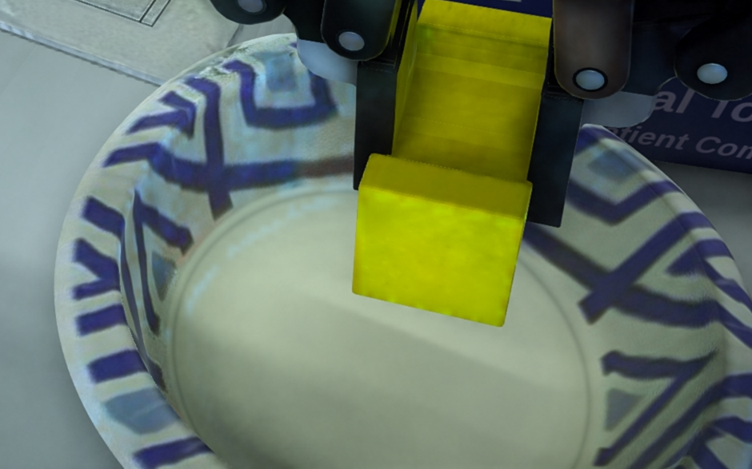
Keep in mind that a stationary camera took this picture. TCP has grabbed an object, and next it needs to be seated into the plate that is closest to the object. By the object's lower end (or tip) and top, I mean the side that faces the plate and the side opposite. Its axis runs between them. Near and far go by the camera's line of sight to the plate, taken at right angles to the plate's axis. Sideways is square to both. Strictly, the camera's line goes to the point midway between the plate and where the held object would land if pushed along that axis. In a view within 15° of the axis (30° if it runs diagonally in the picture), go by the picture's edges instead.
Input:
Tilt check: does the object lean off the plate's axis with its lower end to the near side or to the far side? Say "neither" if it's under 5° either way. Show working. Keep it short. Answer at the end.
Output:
Lower end at [454, 204]
20 mm back along its center line: [465, 132]
If it were straight, that would be at [479, 138]
The difference has a component of 1.6 px to the far side
At about 3.56 px/mm, that's 1.6 / 3.56 = 0.4 mm
Its top leans asin(0.4 / 20) = 1° that way, so its lower end points to the near side
So: neither

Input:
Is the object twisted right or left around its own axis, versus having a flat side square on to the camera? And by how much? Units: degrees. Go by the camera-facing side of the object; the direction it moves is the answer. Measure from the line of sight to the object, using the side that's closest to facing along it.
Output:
Left, 5°

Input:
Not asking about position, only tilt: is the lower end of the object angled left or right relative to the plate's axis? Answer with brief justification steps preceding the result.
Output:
Lower end at [454, 204]
20 mm back along its center line: [465, 132]
If it were straight, that would be at [479, 138]
The difference has a component of 15.8 px left
At about 5.24 px/mm, that's 15.8 / 5.24 = 3.0 mm
Its top leans asin(3.0 / 20) = 9° that way, so its lower end points right
So: Right

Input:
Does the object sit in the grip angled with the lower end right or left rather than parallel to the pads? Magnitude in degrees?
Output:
Left, 1°

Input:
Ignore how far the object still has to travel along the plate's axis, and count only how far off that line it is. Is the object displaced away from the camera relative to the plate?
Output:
Yes

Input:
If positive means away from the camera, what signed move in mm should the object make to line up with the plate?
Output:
-4.7 mm
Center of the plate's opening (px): [417, 265]
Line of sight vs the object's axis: 45°
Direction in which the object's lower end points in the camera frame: [0.02, 0.73, 0.68]
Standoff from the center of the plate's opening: 16.8 mm
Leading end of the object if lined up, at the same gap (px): [436, 215]
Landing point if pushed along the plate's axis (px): [435, 254]
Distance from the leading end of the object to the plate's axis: 5.4 mm
